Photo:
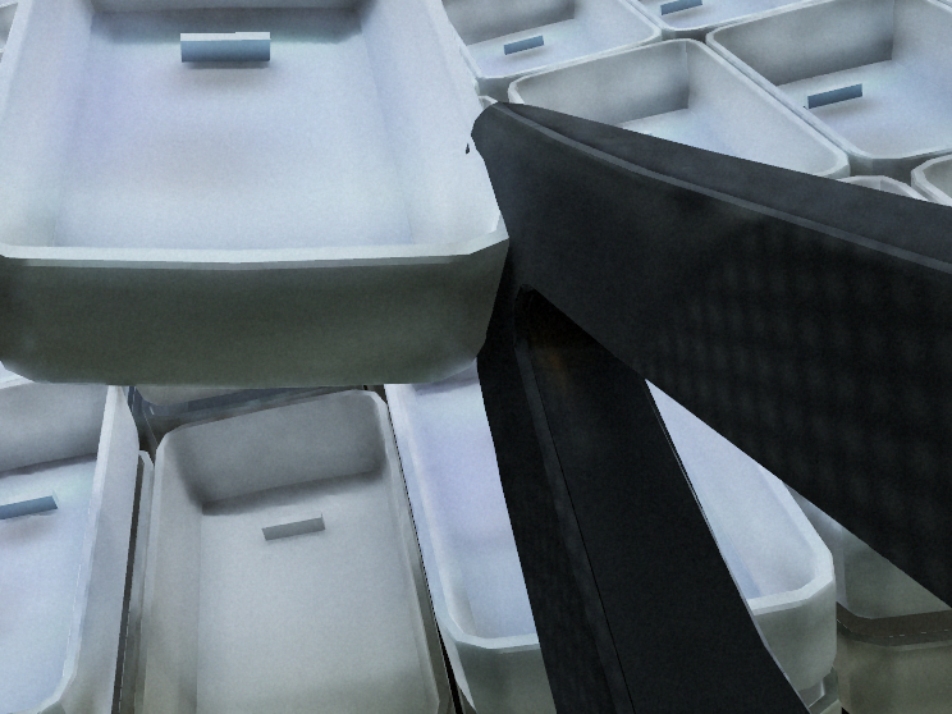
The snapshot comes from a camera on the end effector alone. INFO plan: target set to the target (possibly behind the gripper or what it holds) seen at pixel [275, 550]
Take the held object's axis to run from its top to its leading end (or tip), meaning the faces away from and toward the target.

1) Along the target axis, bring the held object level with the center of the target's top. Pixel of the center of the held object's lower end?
(372, 621)

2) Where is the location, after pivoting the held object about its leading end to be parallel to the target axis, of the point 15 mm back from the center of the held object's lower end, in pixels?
(185, 32)

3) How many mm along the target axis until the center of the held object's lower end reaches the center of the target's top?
67.4 mm

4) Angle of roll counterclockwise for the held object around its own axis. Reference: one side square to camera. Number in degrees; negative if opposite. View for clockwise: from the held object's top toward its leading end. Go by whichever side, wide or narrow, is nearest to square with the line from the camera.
+1

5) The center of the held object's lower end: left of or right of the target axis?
Right

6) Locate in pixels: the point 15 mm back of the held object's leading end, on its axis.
(228, 43)

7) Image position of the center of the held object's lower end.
(228, 168)

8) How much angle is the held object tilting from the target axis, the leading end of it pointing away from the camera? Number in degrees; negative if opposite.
+16

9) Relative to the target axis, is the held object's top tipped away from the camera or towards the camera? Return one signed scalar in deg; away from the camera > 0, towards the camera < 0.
-16

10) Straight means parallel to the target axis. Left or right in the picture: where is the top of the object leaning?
Right

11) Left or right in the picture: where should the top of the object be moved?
Left

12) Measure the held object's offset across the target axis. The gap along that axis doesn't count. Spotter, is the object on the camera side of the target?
Yes

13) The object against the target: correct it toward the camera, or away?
away

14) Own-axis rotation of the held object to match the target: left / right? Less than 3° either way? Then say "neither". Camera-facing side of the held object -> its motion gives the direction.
neither
